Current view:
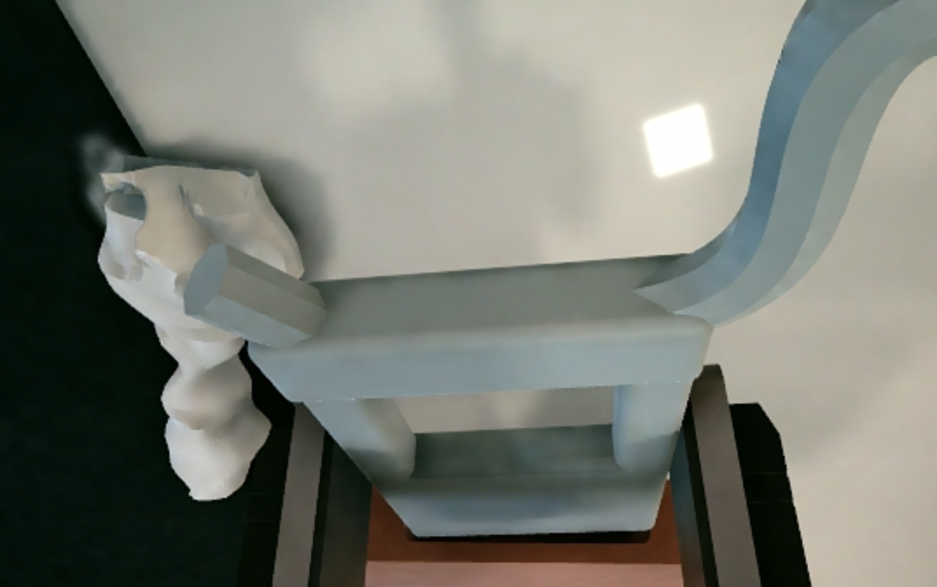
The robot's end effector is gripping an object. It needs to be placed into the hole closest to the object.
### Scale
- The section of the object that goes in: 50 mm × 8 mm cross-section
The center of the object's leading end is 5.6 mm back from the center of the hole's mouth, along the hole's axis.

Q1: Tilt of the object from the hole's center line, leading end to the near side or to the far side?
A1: far side
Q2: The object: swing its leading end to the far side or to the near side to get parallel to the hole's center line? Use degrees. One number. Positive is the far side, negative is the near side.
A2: -8
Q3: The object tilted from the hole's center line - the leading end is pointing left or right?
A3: right
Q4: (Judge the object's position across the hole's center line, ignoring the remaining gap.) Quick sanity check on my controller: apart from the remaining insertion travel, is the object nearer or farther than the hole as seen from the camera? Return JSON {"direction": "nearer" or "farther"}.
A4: {"direction": "nearer"}
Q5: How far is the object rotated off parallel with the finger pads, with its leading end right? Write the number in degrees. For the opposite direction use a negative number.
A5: 0
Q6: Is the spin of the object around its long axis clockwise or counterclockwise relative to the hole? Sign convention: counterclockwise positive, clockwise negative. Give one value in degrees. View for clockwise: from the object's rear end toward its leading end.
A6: 0
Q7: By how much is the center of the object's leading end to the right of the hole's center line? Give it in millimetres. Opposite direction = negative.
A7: 1
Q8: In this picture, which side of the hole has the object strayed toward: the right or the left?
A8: It has strayed toward the right.
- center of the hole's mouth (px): [526, 518]
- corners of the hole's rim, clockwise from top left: [406, 494], [646, 496], [652, 544], [403, 541]
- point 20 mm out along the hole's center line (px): [531, 480]
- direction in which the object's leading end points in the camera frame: [0.14, 0.45, 0.88]
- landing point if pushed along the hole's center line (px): [529, 526]
